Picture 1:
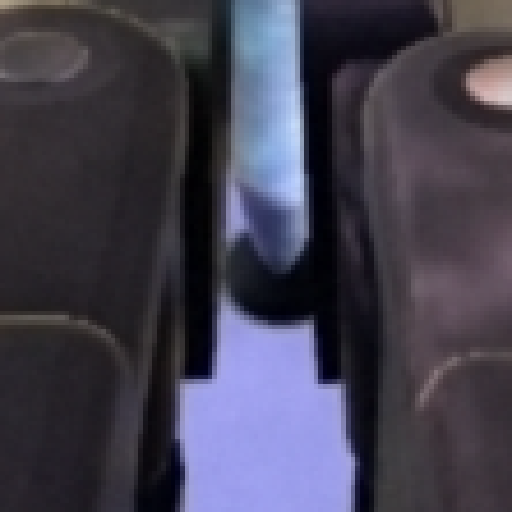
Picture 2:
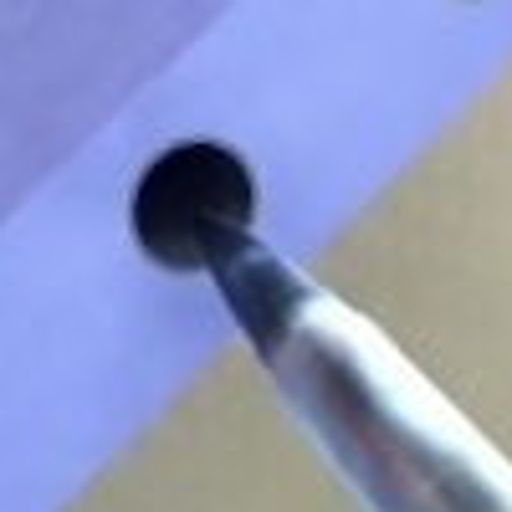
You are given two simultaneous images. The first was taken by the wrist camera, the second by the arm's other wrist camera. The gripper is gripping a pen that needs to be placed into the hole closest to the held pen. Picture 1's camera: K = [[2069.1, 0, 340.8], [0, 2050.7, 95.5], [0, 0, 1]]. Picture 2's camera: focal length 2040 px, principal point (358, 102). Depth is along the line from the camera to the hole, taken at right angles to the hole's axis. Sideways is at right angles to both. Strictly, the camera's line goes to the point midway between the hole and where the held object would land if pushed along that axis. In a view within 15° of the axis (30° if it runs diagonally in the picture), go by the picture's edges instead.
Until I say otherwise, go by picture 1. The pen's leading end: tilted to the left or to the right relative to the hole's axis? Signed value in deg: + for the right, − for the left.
1

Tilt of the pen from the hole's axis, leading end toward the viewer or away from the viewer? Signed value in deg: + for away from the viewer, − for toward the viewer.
8

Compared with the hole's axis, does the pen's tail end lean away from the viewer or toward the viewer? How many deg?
8° toward
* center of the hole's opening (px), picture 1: (282, 272)
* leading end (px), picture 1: (279, 271)
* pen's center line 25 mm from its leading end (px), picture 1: (279, 171)
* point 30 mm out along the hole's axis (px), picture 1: (286, 105)
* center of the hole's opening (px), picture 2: (194, 205)
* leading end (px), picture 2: (193, 211)
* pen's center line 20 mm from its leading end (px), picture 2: (277, 306)
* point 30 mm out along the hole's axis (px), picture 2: (370, 319)
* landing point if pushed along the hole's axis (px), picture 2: (188, 207)
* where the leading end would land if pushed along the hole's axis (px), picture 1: (279, 277)

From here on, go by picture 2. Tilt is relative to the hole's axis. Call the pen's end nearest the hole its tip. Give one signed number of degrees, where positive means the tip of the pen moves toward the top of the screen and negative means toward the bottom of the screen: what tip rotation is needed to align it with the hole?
-8
